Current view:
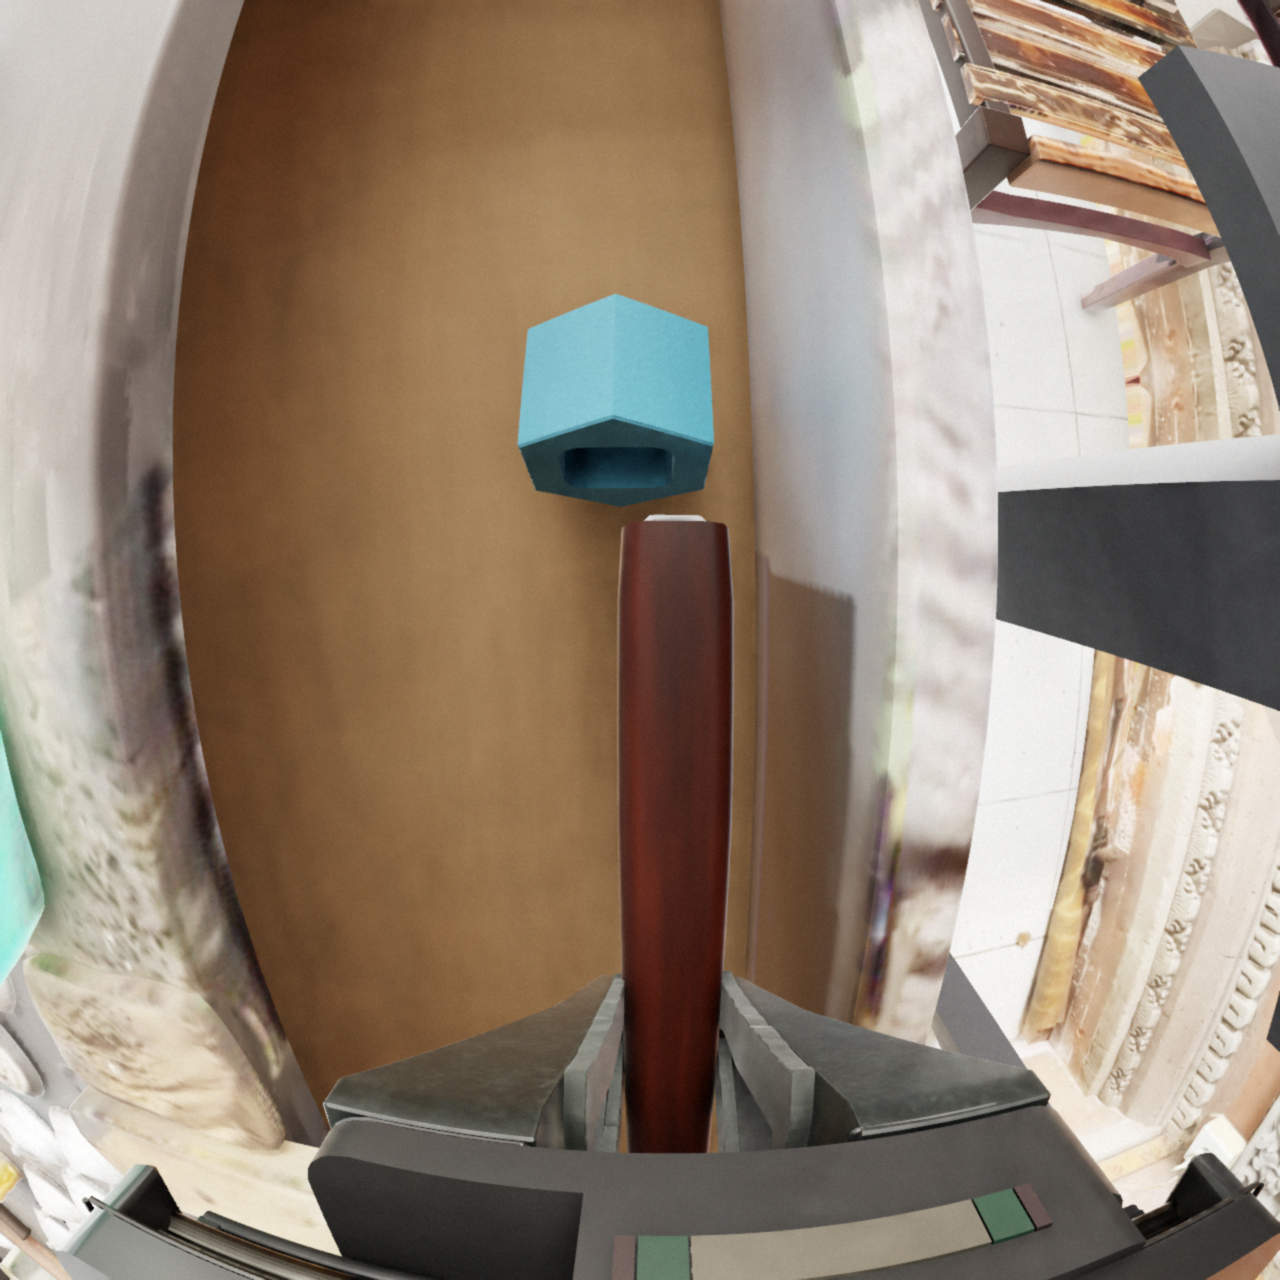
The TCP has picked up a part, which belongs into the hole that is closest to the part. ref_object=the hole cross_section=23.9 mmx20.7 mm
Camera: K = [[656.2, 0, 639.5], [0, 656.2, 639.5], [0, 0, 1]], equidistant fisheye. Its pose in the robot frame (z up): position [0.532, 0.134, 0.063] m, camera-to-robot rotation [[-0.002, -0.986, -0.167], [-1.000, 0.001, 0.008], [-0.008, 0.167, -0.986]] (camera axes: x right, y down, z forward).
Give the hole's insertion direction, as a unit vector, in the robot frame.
[0.94, 0.00, -0.34]

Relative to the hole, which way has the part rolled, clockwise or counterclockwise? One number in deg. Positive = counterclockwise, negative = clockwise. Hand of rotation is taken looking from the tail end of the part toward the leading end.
1

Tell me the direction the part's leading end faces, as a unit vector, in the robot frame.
[0.94, -0.01, -0.34]

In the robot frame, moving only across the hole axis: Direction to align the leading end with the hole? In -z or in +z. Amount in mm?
6.9 mm -z

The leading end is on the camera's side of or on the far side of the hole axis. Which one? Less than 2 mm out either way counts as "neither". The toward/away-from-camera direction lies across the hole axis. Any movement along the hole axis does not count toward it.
camera's side

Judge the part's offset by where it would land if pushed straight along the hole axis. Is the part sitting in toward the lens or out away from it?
in

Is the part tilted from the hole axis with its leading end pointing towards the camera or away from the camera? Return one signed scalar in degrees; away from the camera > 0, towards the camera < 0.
0

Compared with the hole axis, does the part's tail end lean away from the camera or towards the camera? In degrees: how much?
0°

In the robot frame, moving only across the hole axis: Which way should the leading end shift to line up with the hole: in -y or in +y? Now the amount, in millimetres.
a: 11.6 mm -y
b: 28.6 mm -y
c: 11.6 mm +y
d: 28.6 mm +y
c

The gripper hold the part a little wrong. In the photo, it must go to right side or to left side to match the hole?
Left side

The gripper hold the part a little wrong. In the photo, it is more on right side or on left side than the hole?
Right side

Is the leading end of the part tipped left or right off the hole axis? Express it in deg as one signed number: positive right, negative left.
1

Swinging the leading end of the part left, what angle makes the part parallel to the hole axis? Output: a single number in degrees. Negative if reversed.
1
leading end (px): (674, 521)
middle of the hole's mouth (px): (617, 469)
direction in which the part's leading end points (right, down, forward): [0.01, -0.98, 0.18]
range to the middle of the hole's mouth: 14.1 cm
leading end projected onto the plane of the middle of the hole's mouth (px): (673, 453)
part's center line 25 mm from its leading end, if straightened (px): (676, 648)
